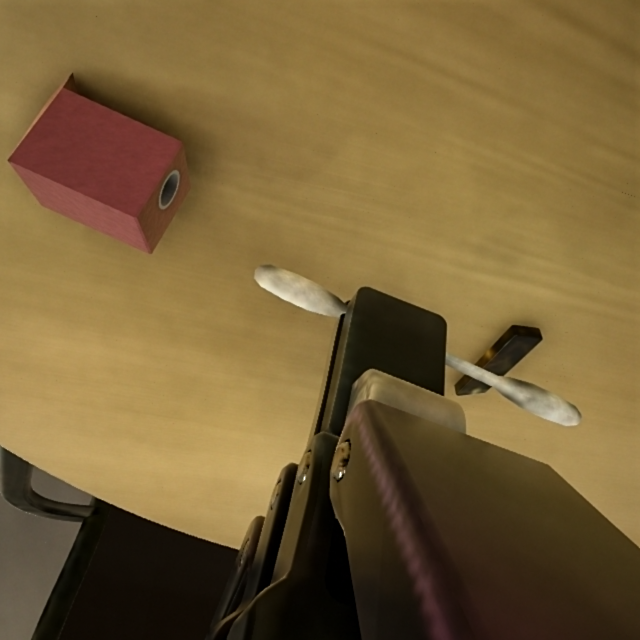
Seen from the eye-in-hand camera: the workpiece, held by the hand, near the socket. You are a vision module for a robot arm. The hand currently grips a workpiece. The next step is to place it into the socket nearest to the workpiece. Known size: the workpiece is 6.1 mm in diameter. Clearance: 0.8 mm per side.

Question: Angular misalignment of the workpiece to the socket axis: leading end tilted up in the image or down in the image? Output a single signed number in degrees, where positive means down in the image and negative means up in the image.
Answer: -1

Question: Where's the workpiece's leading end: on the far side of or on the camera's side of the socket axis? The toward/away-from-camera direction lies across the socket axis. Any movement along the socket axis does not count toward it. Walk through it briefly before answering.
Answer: Leading end at (255,270), socket at (169,189)
Gap along the axis ≈ 25.5 mm
Pushed straight in, it lands at (147,221)
Its miss has a component of 8.3 px towards the camera
Scale that way ≈ 1.66 px/mm
Offset = 8.3 / 1.66 = 5.0 mm
Final answer: camera's side

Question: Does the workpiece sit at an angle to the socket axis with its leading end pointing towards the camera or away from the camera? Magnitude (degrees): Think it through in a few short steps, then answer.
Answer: If it were straight, the workpiece would be seen about 82° from end-on
It's seen about 86° from end-on
Its tail end leans 86 - 82 = 4° away from the camera, so its leading end points towards the camera
Final answer: towards, 4°
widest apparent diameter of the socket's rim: 35 px
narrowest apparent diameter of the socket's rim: 12 px
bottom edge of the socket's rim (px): (162,206)
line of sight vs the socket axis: 70°
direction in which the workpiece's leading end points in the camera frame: [-0.91, -0.41, -0.09]
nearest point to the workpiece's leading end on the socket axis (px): (273,236)
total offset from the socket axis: 9.8 mm
